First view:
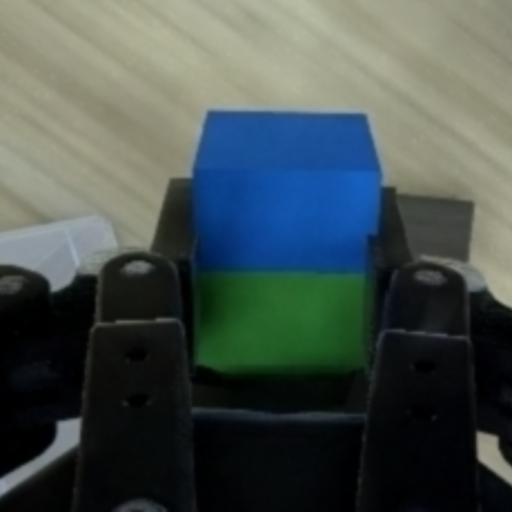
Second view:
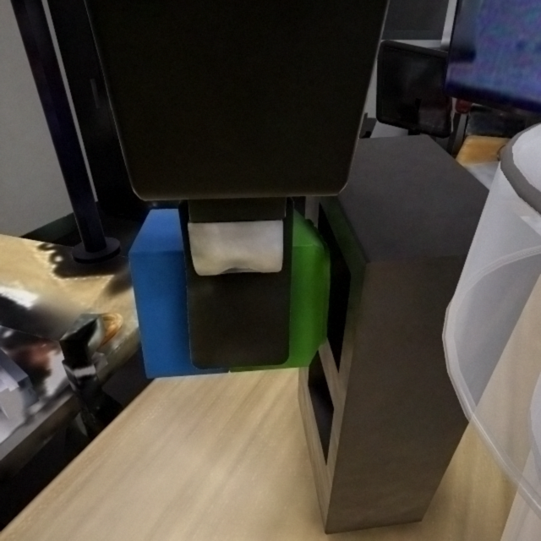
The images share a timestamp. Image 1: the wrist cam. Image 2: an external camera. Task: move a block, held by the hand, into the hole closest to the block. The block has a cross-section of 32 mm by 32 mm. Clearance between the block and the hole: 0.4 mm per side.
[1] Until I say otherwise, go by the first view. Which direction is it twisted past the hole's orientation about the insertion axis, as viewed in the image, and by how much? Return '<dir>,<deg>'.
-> counterclockwise,14
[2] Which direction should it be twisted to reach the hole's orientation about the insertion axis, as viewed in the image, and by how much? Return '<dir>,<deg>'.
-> clockwise,14
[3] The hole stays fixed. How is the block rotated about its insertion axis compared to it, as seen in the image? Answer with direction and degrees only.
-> counterclockwise 14 degrees
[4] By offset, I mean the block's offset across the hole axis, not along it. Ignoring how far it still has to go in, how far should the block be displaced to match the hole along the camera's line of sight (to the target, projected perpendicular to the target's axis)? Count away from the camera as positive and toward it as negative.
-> +1.9 mm
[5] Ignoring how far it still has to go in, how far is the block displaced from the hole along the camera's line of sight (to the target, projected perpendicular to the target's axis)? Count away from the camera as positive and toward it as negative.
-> -1.9 mm
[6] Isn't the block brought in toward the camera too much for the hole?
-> Yes
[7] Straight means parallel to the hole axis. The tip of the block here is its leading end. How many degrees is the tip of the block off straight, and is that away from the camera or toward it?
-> 2°, away from the camera
